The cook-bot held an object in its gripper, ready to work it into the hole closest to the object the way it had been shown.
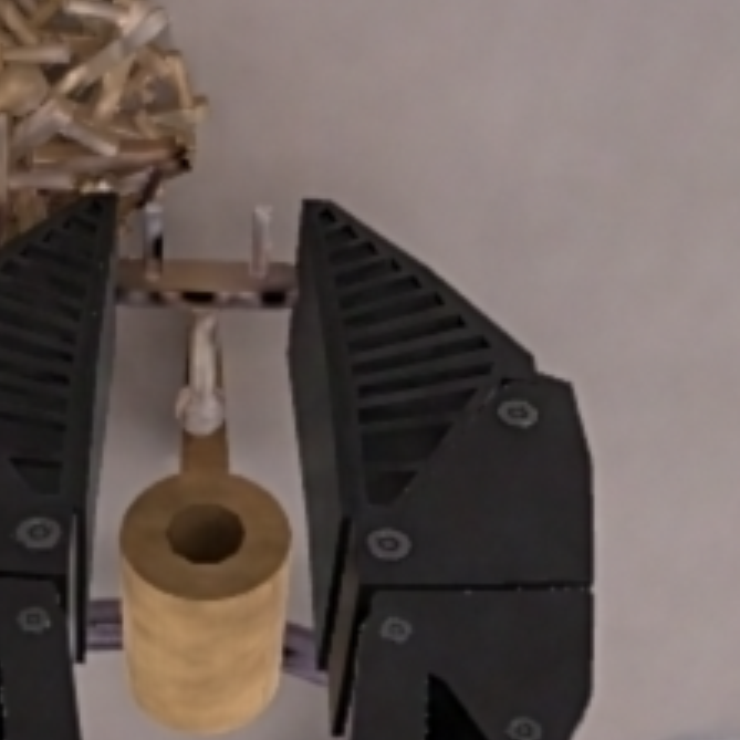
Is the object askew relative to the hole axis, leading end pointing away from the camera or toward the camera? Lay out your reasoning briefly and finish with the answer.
Leading end at (200, 427)
30 mm back along its center line: (206, 267)
If it were straight, that would be at (202, 281)
The difference has a component of 14.8 px away from the camera
At about 4.66 px/mm, that's 14.8 / 4.66 = 3.2 mm
Its tail end leans asin(3.2 / 30) = 6° that way, so its leading end points toward the camera
Final answer: Toward

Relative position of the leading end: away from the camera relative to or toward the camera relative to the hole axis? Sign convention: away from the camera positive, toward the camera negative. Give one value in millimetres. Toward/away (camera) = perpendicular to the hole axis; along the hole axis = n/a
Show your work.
Leading end at (200, 427), hole at (205, 533)
Gap along the axis ≈ 3.5 mm
Pushed straight in, it lands at (200, 442)
Its miss has a component of 90.5 px away from the camera
Scale that way ≈ 5.0 px/mm
Offset = 90.5 / 5.0 = 18.1 mm
Final answer: 18.1
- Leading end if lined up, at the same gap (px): (206, 518)
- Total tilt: 6°
